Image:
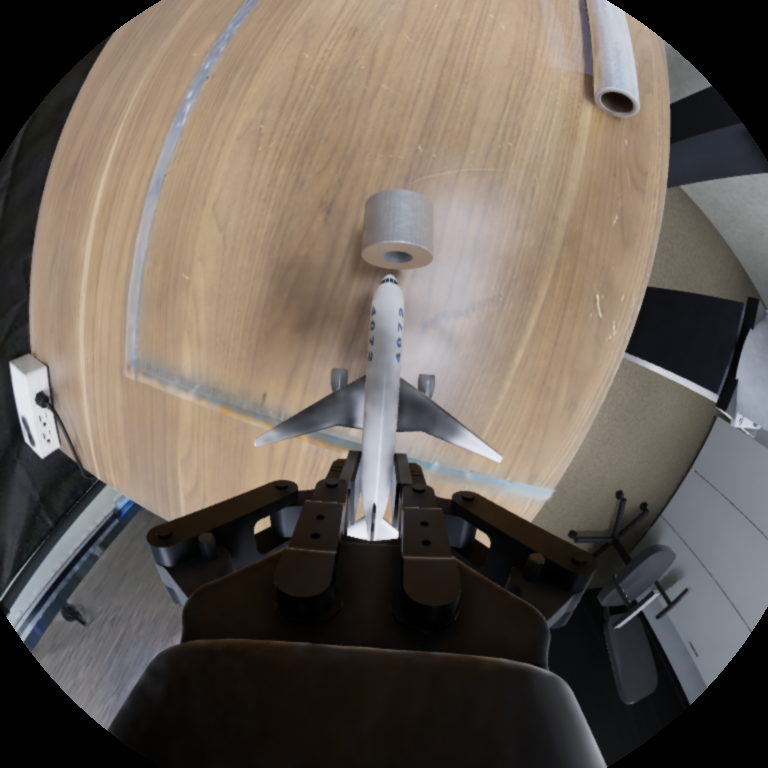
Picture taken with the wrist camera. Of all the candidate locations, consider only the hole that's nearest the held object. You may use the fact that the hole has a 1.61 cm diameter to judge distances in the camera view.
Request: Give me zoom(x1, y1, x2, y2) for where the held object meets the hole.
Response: zoom(320, 230, 470, 380)
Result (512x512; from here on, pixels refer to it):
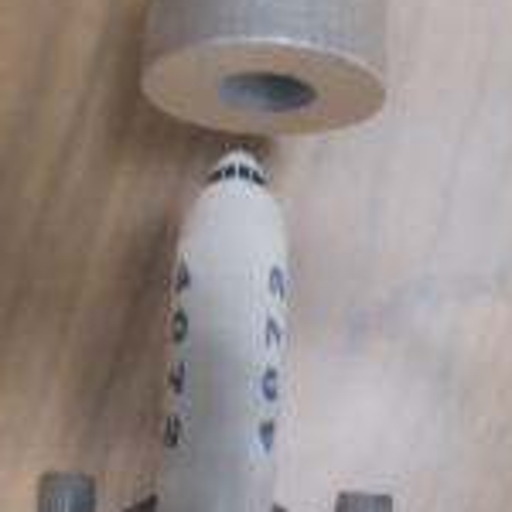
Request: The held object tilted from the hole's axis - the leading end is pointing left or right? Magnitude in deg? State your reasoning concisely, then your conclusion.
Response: Leading end at (239, 151)
30 mm back along its center line: (225, 347)
If it were straight, that would be at (228, 347)
The difference has a component of 2.3 px left
At about 6.96 px/mm, that's 2.3 / 6.96 = 0.3 mm
Its back end leans asin(0.3 / 30) = 1° that way, so its leading end points right
So: 1° right
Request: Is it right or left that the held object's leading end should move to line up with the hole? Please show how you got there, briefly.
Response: Leading end at (239, 151), hole at (263, 93)
Gap along the axis ≈ 10.0 mm
Pushed straight in, it lands at (242, 90)
Its miss has a component of 21.5 px left
Scale that way ≈ 6.63 px/mm
Offset = 21.5 / 6.63 = 3.2 mm
So: right
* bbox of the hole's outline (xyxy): [210, 72, 316, 112]
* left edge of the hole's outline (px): (210, 90)
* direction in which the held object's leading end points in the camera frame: [0.07, -1.00, -0.01]
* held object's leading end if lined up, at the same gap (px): (260, 154)
